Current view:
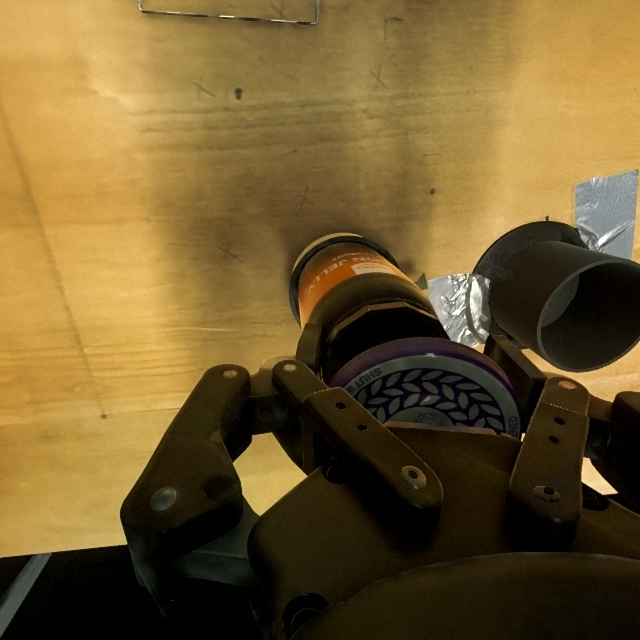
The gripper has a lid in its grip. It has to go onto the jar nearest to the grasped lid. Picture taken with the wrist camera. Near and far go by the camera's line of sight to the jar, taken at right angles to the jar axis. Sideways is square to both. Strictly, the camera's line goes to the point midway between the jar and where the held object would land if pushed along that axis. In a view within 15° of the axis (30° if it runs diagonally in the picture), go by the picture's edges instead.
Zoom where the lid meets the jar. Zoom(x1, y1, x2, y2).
zoom(230, 300, 570, 640)
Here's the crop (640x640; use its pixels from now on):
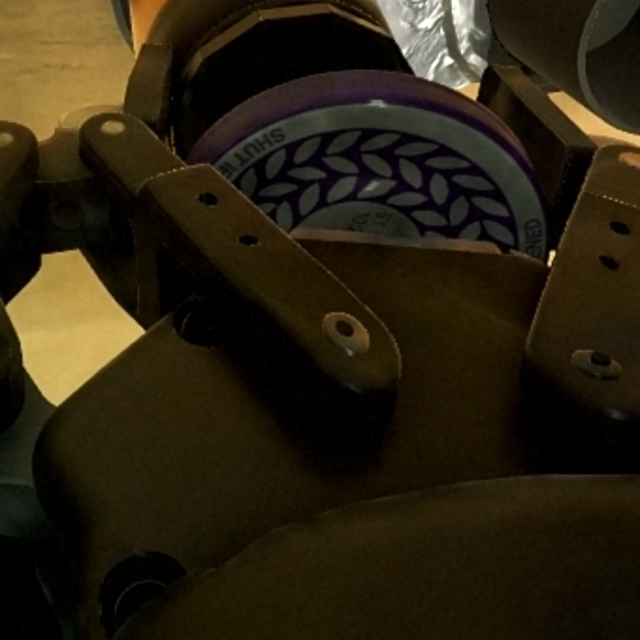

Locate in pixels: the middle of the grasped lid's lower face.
(347, 230)

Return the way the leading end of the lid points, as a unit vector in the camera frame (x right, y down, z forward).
[0.07, -0.41, 0.91]

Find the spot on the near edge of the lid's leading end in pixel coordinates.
(271, 86)

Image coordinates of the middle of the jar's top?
(300, 135)

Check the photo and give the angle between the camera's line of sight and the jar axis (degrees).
33°

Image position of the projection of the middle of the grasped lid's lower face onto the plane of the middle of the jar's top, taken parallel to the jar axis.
(298, 137)

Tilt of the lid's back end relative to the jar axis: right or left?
Left

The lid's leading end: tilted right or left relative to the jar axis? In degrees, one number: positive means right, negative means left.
9
